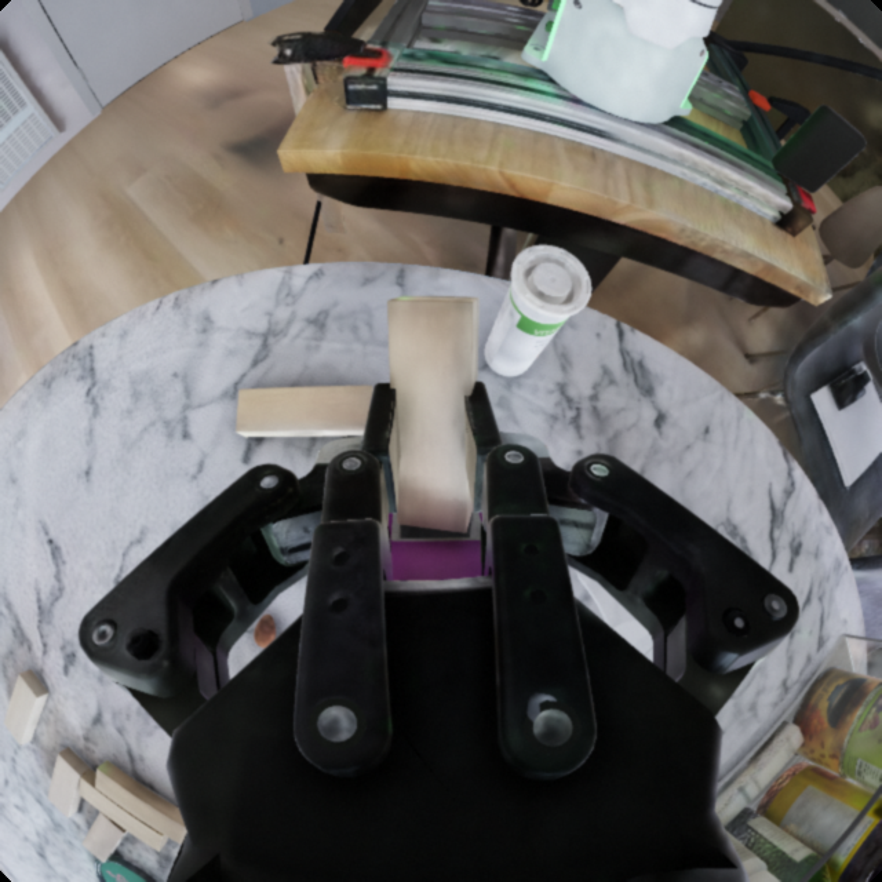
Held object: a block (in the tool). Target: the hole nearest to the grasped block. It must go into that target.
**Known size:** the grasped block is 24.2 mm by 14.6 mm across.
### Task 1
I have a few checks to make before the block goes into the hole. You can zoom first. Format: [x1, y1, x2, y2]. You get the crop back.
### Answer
[260, 280, 620, 640]
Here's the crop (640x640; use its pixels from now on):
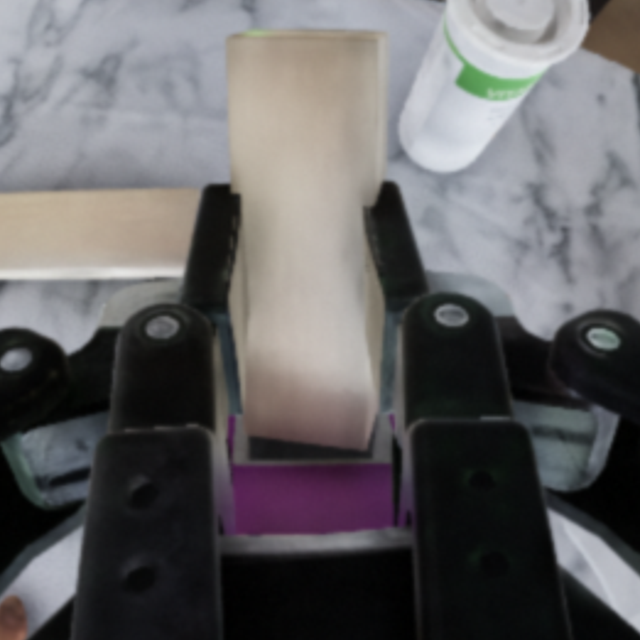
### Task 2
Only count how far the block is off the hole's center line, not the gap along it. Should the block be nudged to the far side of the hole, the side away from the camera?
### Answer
Yes
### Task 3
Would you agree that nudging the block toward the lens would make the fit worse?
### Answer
Yes
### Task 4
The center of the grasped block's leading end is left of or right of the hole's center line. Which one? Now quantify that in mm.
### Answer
0.6 mm left
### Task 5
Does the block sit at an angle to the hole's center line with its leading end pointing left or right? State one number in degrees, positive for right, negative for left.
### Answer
1
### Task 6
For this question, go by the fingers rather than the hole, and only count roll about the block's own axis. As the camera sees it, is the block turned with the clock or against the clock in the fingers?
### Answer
with
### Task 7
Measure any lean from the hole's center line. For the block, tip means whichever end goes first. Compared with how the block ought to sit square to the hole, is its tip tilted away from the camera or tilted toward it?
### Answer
Away from the camera
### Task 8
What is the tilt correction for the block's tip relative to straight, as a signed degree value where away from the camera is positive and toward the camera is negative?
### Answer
-4°
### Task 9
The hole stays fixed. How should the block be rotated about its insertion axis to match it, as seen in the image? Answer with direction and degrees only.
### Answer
counterclockwise 16 degrees
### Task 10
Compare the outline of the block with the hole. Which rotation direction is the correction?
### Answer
Counterclockwise
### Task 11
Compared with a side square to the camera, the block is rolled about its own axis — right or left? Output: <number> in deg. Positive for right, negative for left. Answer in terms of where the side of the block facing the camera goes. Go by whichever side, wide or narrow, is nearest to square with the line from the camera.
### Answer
-13
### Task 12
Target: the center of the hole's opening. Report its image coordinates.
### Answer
(314, 435)
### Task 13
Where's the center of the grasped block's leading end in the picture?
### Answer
(312, 422)
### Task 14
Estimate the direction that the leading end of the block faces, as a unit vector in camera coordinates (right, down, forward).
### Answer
[0.00, 0.91, 0.41]
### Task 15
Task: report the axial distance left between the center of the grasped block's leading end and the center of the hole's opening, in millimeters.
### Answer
5.2
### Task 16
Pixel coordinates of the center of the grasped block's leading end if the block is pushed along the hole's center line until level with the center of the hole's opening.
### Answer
(311, 444)
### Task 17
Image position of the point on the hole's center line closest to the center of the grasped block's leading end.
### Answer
(315, 413)
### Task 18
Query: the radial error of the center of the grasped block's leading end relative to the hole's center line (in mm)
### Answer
3.7
